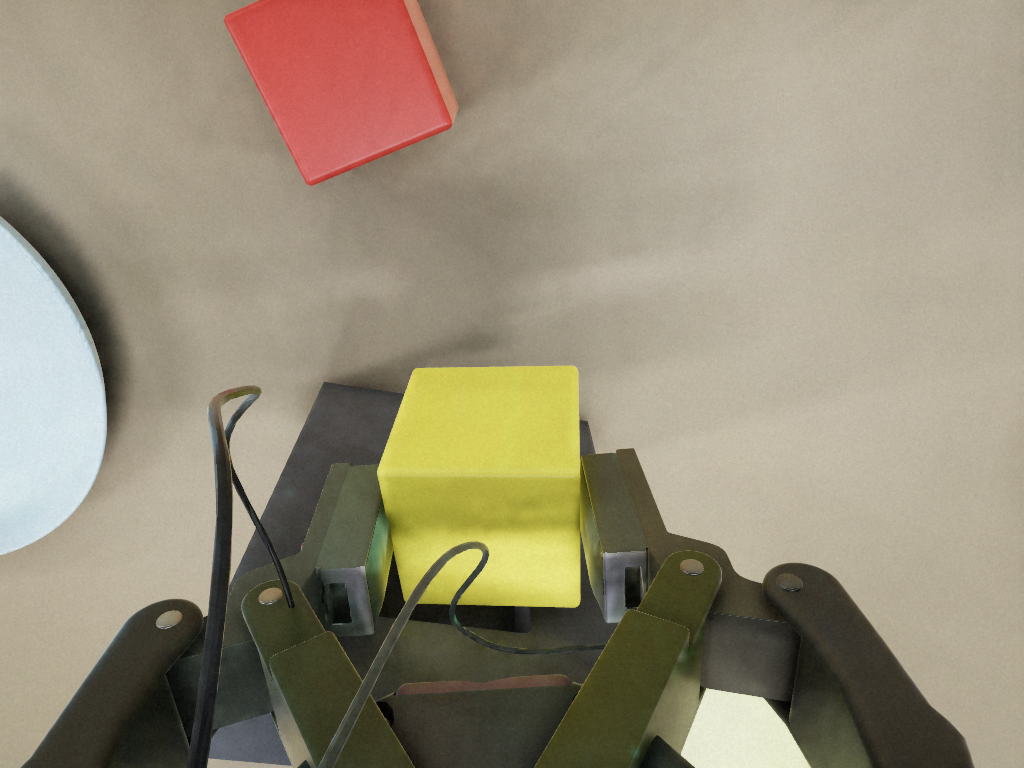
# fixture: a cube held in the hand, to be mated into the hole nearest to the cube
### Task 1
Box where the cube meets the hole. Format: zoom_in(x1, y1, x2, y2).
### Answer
zoom_in(160, 218, 710, 768)
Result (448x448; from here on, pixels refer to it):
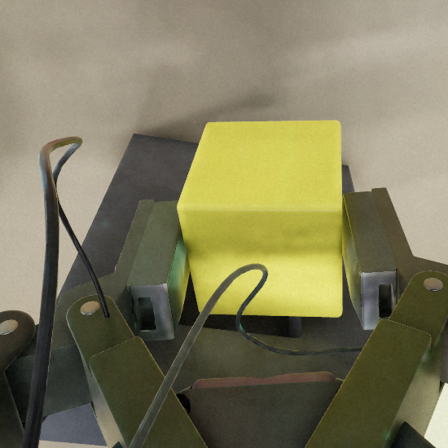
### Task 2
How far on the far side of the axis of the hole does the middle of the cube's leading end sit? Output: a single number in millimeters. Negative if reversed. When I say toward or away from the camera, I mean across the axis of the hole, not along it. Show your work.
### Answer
Leading end at [275, 265], hole at [229, 276]
Gap along the axis ≈ 8.0 mm
Pushed straight in, it lands at [272, 281]
Its miss has a component of 3.6 px further from the camera
Scale that way ≈ 1.79 px/mm
Offset = 3.6 / 1.79 = 2.0 mm
Final answer: 2.0
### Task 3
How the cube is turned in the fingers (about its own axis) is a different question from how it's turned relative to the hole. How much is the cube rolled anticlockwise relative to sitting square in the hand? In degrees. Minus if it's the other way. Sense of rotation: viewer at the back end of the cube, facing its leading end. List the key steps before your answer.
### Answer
Across its leading end, its midline runs from [211, 264] to [341, 266]
Square in the fingers, that would run from [210, 269] to [341, 260]
So it's rolled about 6° clockwise
Final answer: -6
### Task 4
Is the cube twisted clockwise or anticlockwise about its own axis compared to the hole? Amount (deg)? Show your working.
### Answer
Across its leading end, its midline runs from [211, 264] to [341, 266]
Matched to the hole, that would run from [210, 269] to [341, 261]
So it's rolled about 5° clockwise
Final answer: 5° clockwise
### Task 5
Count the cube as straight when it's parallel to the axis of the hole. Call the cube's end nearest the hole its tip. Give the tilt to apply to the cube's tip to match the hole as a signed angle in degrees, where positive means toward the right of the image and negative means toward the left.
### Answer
-13°
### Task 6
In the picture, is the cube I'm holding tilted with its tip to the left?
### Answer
No
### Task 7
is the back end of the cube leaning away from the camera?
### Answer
no
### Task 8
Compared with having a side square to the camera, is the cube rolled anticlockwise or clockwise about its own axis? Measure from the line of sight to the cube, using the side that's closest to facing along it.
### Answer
Clockwise
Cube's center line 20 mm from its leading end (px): [271, 225]
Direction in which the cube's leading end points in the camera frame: [0.06, 0.83, 0.55]
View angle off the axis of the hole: 49°
